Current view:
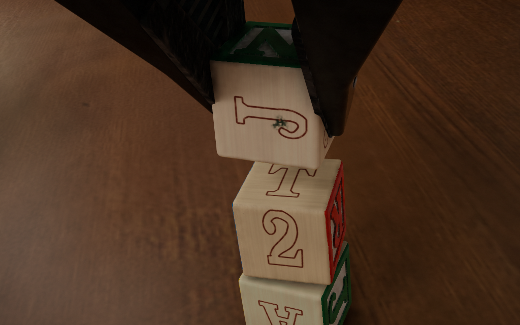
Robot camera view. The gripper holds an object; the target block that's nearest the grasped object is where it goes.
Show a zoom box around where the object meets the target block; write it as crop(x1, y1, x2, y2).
crop(90, 0, 410, 320)
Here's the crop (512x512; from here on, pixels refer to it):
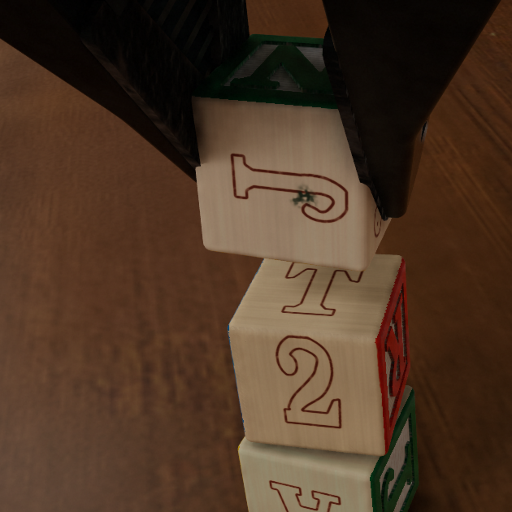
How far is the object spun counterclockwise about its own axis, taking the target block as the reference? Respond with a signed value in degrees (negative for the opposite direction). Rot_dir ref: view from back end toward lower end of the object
-3
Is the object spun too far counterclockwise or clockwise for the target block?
Clockwise
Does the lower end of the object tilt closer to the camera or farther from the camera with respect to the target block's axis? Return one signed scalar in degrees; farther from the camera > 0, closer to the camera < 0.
1
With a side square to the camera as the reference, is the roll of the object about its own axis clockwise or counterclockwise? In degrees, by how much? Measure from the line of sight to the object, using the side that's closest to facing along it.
18° clockwise
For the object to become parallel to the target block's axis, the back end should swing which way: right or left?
Left
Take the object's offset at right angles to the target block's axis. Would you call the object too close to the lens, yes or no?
Yes
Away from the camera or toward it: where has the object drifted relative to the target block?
Toward it
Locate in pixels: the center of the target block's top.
x=318, y=287
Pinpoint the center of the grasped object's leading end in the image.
x=307, y=221
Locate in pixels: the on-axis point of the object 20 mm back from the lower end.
x=304, y=121
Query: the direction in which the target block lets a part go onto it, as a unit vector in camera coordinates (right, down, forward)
[0.11, 0.85, 0.52]
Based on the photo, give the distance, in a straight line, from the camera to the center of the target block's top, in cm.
19.7 cm
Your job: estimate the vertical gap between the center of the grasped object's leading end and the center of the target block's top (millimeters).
19
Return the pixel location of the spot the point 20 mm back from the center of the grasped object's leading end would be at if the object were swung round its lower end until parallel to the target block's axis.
x=297, y=121
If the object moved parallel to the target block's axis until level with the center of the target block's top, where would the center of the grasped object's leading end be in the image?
x=317, y=306
